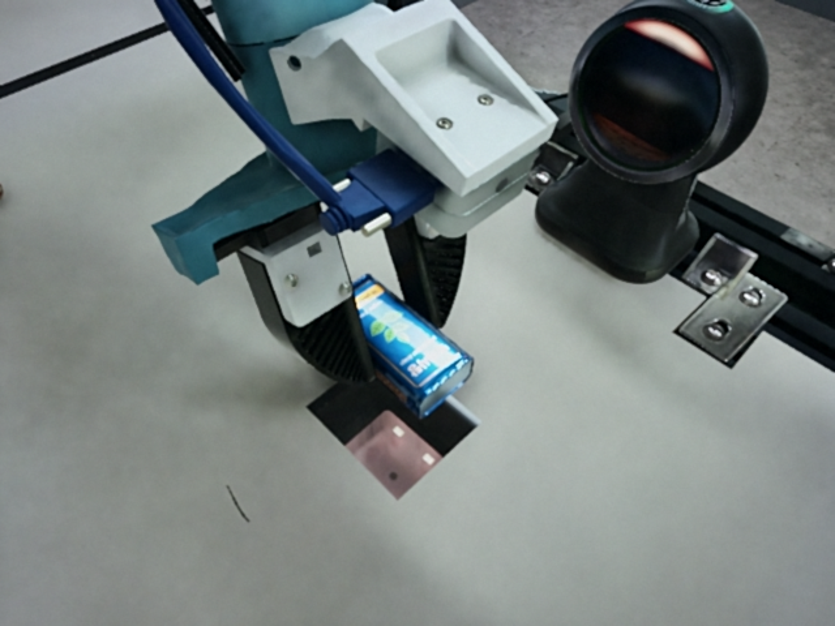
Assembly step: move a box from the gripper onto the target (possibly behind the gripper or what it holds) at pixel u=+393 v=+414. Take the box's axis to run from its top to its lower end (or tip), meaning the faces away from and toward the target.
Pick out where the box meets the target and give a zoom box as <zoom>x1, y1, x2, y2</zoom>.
<zoom>240, 140, 580, 480</zoom>
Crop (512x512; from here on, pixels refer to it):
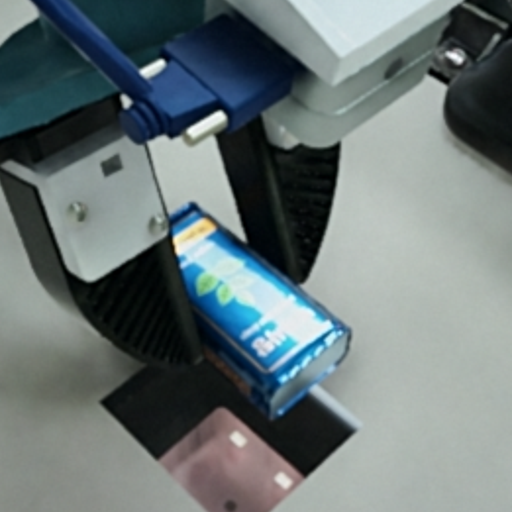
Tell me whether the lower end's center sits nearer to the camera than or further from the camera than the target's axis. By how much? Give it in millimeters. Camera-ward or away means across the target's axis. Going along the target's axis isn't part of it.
further, 30 mm
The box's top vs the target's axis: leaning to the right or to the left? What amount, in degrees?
0°
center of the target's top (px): (230,413)
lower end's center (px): (230,321)
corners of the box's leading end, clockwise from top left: (121,284), (194,233), (344,359), (272,422)
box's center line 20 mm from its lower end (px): (230,287)
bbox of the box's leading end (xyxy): [121, 233, 344, 422]
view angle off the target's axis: 29°
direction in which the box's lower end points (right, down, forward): [-0.03, 0.62, 0.78]
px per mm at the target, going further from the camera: 2.5
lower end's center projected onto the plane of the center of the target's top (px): (230,341)
